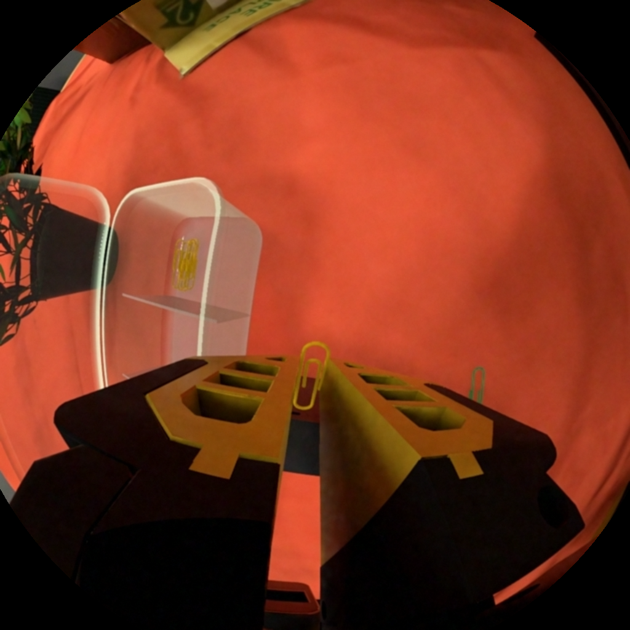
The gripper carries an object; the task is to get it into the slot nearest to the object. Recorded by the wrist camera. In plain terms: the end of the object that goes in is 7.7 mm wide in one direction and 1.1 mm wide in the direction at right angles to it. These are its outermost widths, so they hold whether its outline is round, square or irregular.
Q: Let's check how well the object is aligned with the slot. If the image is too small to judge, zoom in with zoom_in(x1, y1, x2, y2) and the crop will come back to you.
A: zoom_in(260, 340, 360, 440)
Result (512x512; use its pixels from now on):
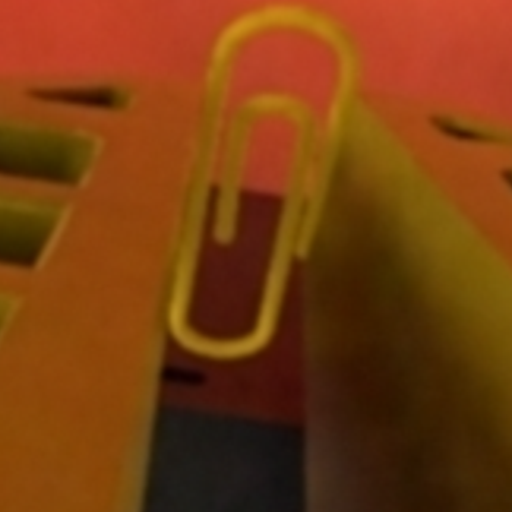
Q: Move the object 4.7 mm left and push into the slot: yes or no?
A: No. Tilt the object's back end 26 deg to the far side, pivoting on its leading end. Twist it 3 deg clockwise, as seen from its back end. Then make that move, and push it straight in.
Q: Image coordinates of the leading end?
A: (216, 353)
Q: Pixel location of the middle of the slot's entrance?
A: (150, 370)
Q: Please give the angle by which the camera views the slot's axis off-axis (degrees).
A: 60 deg
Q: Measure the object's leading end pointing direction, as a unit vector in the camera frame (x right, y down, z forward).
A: [-0.14, 0.83, 0.54]
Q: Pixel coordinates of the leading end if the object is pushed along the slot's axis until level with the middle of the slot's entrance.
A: (211, 382)
